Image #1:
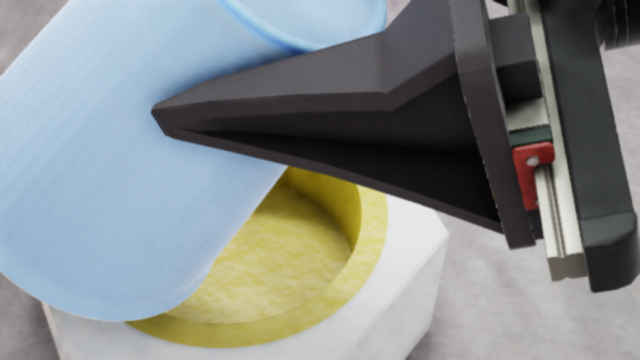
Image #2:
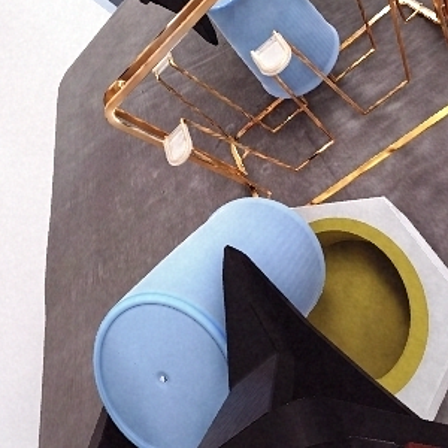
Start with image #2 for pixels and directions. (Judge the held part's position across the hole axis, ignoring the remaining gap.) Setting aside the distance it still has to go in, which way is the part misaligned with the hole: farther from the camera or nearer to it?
Farther
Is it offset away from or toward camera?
Away
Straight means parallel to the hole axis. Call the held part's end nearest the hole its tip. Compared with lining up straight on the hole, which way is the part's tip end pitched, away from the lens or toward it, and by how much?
Away from the lens, 21°
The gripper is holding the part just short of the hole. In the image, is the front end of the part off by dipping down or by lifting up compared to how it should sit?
up
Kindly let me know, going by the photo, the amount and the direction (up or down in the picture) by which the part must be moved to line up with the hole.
Down, 15.3 mm
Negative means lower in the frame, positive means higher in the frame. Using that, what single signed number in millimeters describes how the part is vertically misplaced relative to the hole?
+15.3 mm
